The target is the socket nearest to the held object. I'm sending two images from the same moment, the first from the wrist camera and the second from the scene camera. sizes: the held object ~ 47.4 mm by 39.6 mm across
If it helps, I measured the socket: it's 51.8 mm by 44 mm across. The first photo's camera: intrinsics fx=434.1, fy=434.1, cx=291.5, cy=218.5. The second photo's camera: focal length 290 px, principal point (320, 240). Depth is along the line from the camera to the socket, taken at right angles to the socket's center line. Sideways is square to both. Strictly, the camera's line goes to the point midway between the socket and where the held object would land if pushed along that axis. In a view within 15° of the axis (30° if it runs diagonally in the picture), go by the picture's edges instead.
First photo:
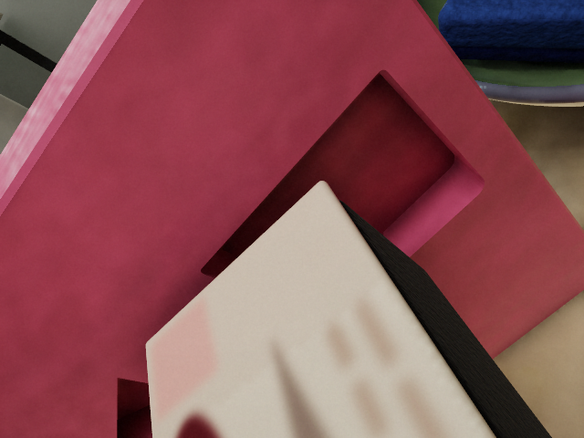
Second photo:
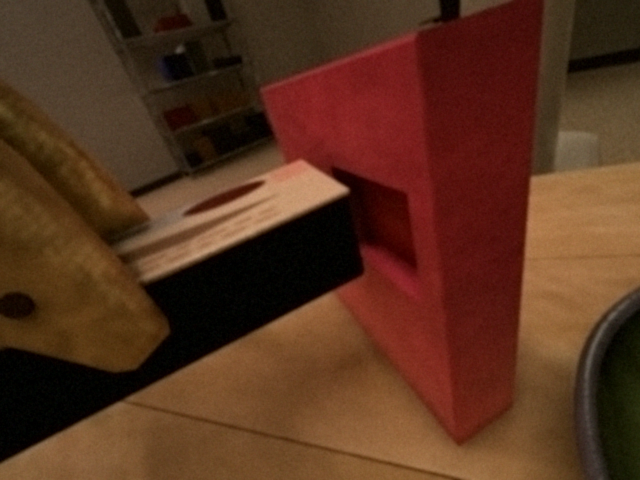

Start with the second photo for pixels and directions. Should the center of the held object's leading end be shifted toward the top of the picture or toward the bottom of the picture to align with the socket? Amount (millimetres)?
down, 12.9 mm
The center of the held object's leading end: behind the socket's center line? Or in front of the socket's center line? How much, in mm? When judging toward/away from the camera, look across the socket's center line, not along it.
behind, 14.3 mm
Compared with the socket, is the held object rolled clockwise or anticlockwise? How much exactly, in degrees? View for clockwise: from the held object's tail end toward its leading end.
clockwise, 4.3°
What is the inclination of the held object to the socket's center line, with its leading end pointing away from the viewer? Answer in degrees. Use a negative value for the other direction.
-0.8
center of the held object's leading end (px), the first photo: (293, 300)
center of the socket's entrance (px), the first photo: (353, 225)
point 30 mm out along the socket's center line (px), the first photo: (429, 336)
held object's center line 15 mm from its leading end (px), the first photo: (318, 361)
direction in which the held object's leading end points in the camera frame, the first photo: [-0.31, -0.61, 0.73]
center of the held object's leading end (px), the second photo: (333, 212)
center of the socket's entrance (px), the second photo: (372, 228)
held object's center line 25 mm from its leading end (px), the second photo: (280, 237)
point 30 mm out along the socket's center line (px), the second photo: (303, 262)
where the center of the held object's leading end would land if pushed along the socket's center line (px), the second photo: (347, 206)
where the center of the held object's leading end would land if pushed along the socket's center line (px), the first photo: (282, 275)
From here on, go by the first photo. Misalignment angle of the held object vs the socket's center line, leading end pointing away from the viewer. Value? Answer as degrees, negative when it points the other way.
-0.6
